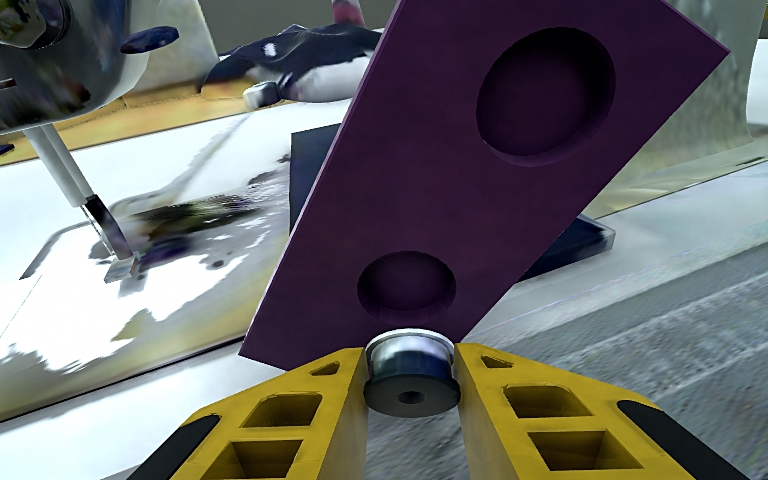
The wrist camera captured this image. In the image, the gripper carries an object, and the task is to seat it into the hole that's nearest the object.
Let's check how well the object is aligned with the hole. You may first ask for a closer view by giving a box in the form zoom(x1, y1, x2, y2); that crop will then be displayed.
zoom(260, 180, 530, 450)
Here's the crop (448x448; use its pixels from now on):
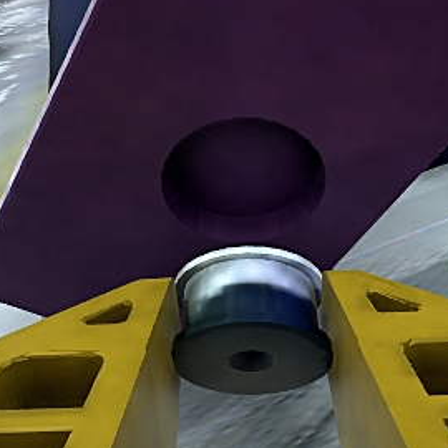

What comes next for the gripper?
Tilt the object's back end 9° towards the camera, pivoting on its leading end. Shift the object 3.5 mm towards the camera. Then push it straight in.

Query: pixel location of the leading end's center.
(248, 288)

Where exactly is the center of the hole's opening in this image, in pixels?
(243, 184)

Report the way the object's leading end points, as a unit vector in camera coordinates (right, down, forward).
[0.02, -0.69, 0.73]

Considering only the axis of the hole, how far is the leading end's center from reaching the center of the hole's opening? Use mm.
19.0 mm

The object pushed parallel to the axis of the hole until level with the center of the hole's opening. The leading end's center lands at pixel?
(244, 199)

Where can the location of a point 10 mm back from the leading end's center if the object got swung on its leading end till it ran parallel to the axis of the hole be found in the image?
(252, 349)
